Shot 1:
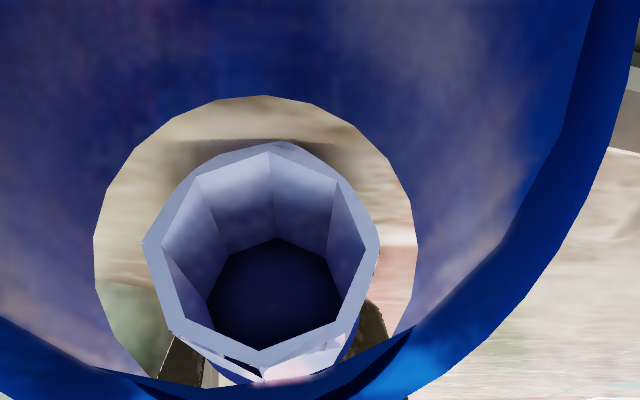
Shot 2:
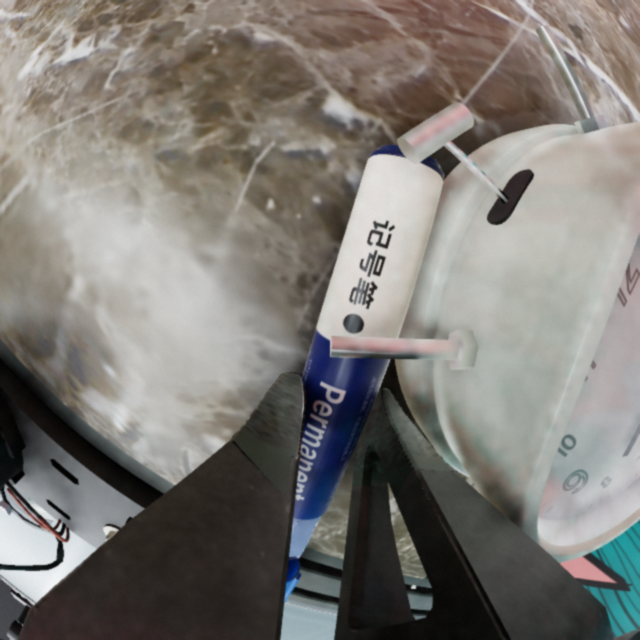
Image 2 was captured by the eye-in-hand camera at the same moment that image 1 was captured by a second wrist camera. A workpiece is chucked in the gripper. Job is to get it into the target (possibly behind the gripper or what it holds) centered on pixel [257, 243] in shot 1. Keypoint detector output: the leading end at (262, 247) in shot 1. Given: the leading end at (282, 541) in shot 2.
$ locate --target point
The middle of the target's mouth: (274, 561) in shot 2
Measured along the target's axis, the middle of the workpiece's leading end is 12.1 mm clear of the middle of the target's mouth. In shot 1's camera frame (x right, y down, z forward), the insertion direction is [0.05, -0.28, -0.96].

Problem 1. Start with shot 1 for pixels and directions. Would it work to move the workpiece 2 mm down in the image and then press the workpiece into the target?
Yes. It's already straight, so go ahead.
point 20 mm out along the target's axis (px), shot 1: (265, 294)
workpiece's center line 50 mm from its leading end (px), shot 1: (279, 328)
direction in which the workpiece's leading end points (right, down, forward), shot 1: [0.03, -0.30, -0.95]
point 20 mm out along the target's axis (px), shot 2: (286, 535)
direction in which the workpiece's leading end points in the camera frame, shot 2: [-0.27, 0.93, 0.24]
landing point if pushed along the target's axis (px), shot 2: (275, 557)
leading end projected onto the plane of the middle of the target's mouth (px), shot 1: (256, 203)
